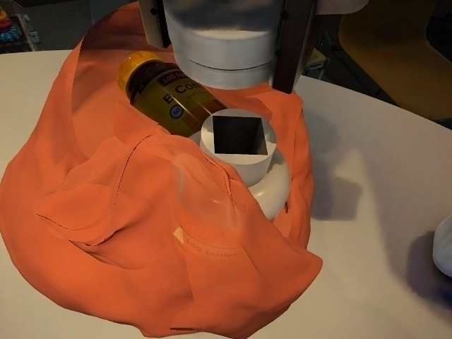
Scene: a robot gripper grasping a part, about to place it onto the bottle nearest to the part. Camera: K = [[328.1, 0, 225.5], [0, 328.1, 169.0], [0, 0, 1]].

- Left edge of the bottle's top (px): [201, 127]
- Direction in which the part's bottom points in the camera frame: [0.01, 0.52, 0.86]
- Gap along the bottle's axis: 33.9 mm

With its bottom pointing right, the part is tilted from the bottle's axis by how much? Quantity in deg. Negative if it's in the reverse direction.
6

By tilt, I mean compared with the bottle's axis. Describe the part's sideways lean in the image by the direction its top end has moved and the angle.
Left, 6°
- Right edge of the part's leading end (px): [288, 53]
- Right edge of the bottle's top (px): [277, 141]
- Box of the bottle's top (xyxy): [200, 108, 276, 164]

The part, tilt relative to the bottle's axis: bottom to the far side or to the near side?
Far side

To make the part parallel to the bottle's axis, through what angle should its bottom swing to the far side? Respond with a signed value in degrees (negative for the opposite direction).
-8
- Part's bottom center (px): [231, 47]

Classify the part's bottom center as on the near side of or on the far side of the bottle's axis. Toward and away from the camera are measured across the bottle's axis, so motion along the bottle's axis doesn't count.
Far side

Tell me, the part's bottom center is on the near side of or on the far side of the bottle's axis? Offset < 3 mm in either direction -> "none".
Far side
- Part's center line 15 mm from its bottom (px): [231, 5]
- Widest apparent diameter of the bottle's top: 76 px
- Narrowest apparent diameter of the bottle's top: 55 px
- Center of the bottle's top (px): [239, 134]
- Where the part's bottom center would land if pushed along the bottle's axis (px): [219, 120]
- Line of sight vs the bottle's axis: 45°
